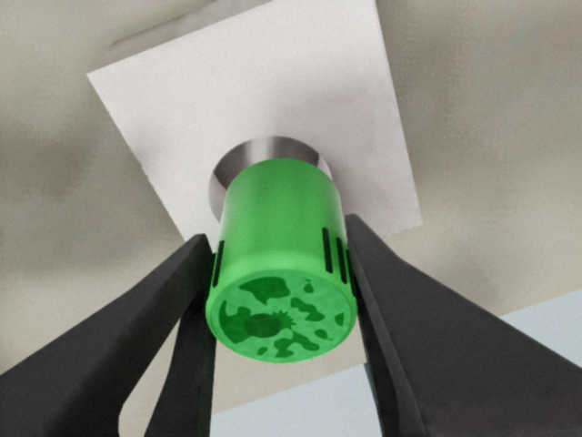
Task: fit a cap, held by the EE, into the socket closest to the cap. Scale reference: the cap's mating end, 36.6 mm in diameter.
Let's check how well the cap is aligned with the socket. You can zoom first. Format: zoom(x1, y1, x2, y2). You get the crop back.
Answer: zoom(90, 80, 410, 400)
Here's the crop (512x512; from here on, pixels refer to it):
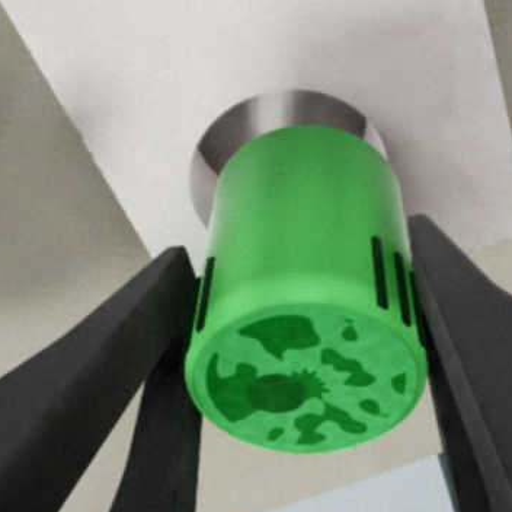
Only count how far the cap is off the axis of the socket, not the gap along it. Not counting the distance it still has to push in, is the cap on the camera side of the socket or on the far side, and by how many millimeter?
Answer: On the far side, 3 mm.
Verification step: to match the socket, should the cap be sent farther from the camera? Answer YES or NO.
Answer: NO
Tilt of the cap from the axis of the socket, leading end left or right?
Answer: Right
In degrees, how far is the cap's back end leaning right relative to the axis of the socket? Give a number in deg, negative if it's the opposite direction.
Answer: -7
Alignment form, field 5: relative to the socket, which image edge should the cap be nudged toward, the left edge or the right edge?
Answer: Left edge
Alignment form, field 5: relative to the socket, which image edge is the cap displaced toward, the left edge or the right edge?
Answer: Right edge
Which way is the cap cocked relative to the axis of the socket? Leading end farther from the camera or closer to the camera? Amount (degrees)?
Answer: 4° closer
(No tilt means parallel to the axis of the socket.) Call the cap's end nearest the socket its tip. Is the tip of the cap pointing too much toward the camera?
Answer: Yes
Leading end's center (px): [308, 204]
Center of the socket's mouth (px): [290, 182]
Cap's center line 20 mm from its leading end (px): [307, 272]
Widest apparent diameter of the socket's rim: 200 px
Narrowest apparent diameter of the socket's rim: 173 px
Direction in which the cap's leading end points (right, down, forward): [-0.01, -0.62, 0.79]
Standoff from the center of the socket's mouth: 4 mm
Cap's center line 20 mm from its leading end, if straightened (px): [319, 264]
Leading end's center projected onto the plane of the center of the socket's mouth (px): [306, 193]
